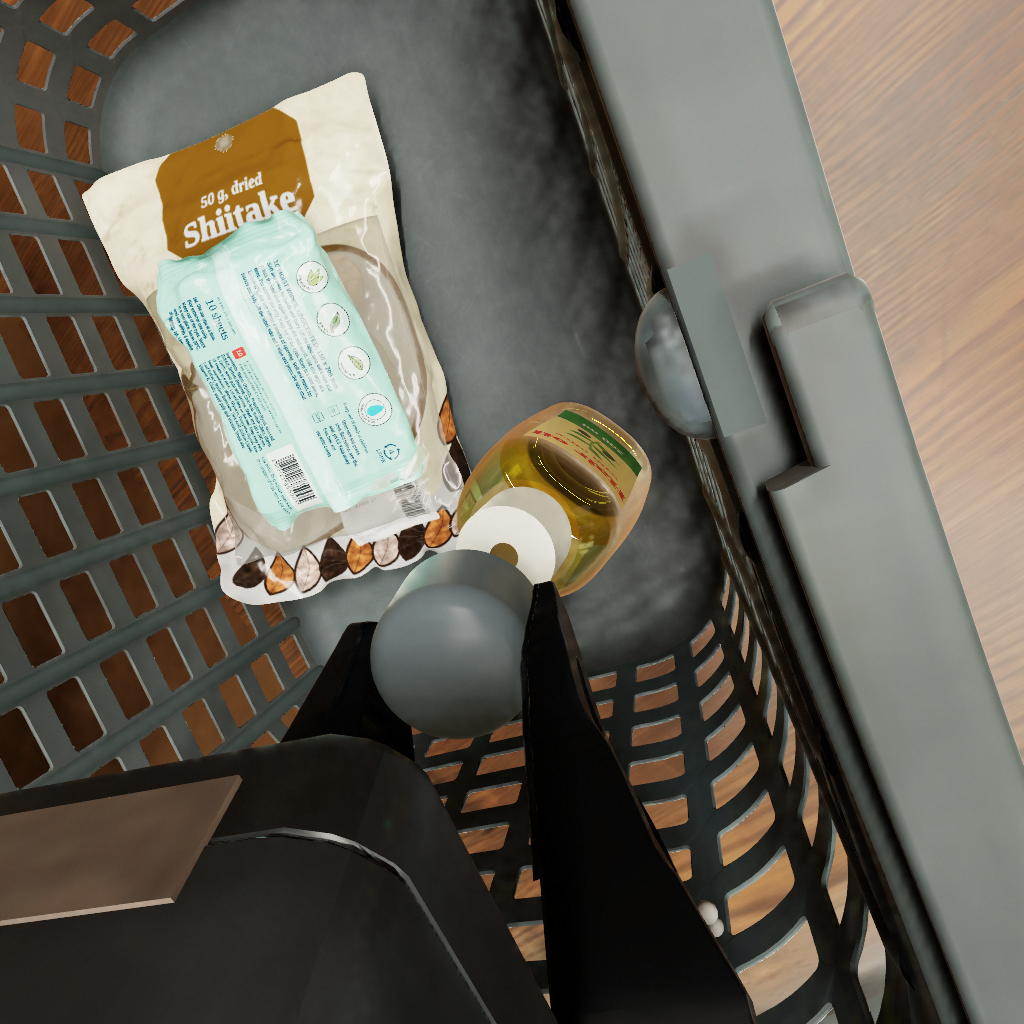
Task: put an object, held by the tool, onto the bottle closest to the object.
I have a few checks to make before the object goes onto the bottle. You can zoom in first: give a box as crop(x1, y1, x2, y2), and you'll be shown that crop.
crop(330, 450, 660, 780)
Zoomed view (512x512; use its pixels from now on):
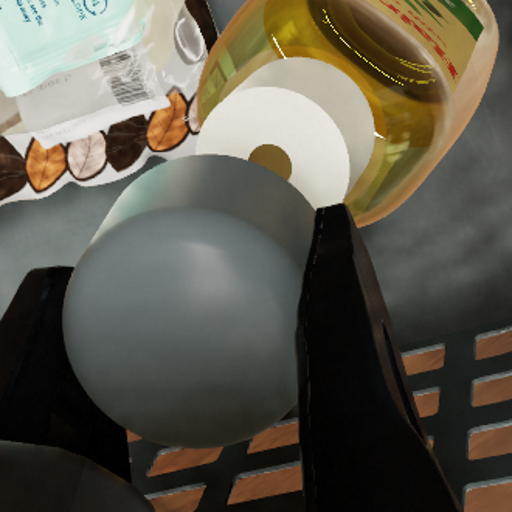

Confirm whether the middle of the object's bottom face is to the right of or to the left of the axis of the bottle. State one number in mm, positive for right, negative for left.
1.2

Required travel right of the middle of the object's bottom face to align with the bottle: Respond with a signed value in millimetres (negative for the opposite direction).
-1.2

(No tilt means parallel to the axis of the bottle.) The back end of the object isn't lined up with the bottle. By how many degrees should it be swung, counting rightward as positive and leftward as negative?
-9°

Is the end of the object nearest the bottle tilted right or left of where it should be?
left

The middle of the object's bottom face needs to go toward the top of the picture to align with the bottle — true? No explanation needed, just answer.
Yes

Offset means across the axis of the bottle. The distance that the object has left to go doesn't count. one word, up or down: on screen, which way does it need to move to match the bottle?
up

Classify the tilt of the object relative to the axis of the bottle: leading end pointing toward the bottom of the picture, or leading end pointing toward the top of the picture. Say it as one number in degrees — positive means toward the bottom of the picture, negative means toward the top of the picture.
-1

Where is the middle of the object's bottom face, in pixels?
(215, 265)

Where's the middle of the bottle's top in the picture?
(269, 166)

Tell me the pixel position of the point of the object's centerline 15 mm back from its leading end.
(196, 313)

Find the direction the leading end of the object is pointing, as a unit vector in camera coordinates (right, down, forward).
[0.11, -0.27, 0.96]

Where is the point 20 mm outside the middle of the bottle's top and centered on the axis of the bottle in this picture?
(234, 205)

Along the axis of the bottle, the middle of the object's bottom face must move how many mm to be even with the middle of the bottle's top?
33.3 mm

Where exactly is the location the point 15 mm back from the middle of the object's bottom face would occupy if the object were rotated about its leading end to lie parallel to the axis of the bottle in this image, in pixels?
(179, 309)

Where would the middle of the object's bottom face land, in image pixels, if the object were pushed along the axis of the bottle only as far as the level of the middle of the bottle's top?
(276, 190)

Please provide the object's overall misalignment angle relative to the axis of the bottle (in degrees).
9°
